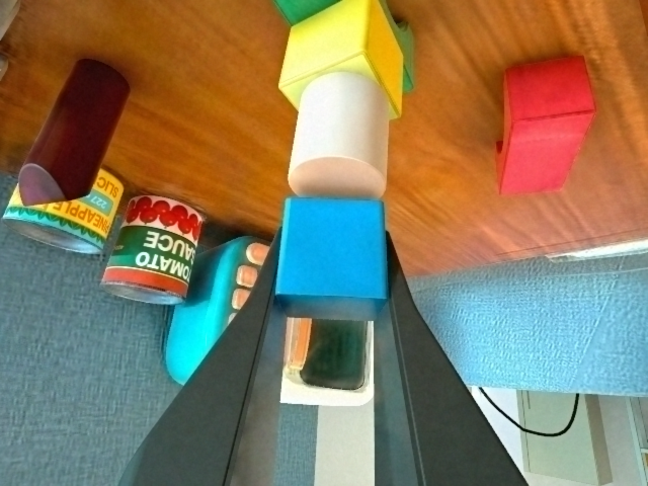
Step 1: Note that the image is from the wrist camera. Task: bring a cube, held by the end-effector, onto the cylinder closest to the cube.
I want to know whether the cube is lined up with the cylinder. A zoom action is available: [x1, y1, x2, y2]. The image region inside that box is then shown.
[240, 120, 450, 330]
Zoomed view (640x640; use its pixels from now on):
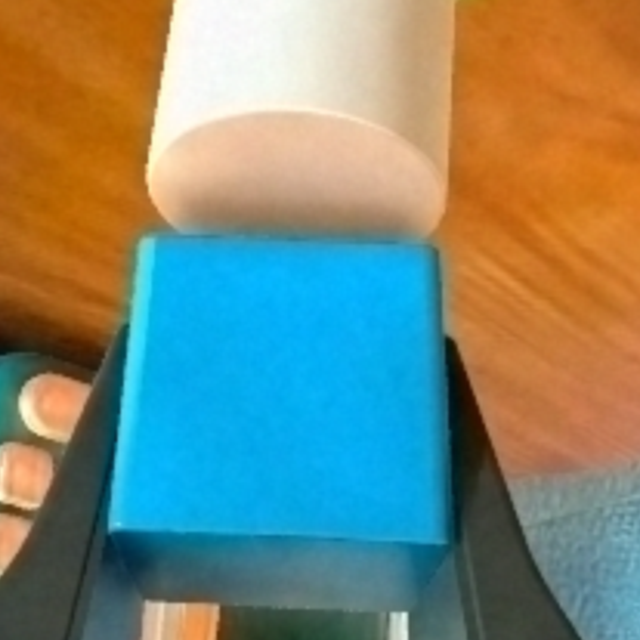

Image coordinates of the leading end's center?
(285, 306)

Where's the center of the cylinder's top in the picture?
(294, 201)

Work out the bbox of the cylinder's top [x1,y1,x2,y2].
[146, 110, 444, 273]

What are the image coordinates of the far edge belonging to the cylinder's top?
(287, 272)

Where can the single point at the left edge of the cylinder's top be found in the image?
(145, 186)

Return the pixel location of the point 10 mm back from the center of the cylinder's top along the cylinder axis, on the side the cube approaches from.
(285, 294)

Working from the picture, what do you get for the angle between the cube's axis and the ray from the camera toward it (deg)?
63°

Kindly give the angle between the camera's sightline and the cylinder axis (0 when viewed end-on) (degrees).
58°

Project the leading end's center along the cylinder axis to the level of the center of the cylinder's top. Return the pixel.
(289, 273)

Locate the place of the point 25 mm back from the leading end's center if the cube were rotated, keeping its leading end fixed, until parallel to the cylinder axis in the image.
(262, 535)

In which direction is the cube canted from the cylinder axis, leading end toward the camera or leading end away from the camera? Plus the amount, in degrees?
Away, 1°

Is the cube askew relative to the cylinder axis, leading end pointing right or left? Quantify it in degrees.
Left, 3°

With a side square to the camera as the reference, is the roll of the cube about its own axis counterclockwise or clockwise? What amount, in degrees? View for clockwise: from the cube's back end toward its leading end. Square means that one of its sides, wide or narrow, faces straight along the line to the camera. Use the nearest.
0°

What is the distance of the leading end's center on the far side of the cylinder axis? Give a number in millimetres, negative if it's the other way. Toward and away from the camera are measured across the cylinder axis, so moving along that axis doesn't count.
14.6
